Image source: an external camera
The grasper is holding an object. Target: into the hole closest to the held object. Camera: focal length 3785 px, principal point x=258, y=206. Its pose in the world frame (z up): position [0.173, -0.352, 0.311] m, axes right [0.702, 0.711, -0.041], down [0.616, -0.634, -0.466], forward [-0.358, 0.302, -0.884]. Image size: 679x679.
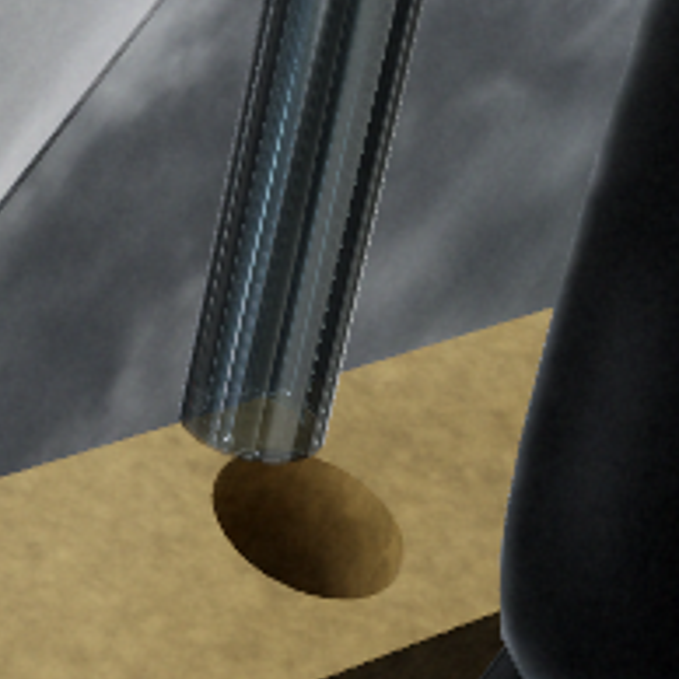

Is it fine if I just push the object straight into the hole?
No. Swing the object's rear end 13 degrees right and 7 degrees towards the camera, pivoting on its leading end. Shift the object 6.5 mm right and 3.4 mm towards the camera. Then guide it straight in.
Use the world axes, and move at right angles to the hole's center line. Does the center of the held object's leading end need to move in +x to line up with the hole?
Yes
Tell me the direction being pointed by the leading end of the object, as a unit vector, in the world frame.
[0.25, -0.55, -0.79]
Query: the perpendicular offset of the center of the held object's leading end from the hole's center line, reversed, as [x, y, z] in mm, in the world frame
[7.4, -0.5, 0.3]
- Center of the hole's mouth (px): x=308, y=523
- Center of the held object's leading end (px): x=251, y=423
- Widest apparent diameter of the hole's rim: 207 px
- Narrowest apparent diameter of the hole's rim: 129 px
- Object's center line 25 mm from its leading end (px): x=322, y=96
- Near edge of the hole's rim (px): x=279, y=582
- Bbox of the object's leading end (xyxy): [178, 384, 324, 463]
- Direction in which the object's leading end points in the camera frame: [-0.18, 0.88, 0.45]
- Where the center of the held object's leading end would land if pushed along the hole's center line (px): x=238, y=450
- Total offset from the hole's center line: 7.4 mm
